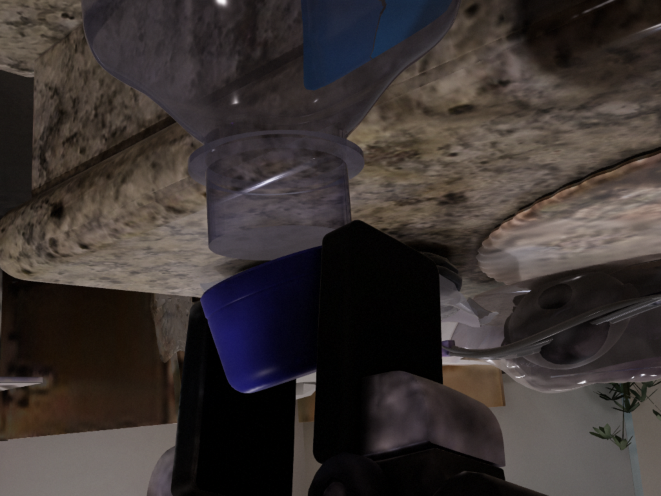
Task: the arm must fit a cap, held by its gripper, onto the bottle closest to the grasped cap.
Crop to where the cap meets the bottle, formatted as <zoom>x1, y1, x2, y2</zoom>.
<zoom>120, 160, 410, 450</zoom>
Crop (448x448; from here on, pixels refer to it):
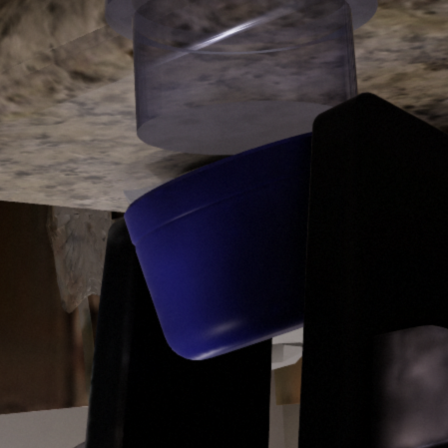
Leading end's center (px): [252, 170]
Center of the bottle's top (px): [249, 130]
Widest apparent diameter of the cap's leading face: 272 px
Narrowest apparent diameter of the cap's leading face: 41 px
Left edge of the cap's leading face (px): [123, 213]
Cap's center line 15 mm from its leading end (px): [295, 295]
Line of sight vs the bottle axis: 76°
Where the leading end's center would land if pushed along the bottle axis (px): [250, 129]
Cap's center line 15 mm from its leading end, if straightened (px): [259, 301]
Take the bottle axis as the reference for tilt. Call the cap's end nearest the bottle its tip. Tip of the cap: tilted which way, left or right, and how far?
15° to the left
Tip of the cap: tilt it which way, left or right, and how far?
15° to the right
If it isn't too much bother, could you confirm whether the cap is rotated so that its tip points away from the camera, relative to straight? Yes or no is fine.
No
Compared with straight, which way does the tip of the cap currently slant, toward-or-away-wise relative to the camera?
Toward the camera
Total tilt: 16°
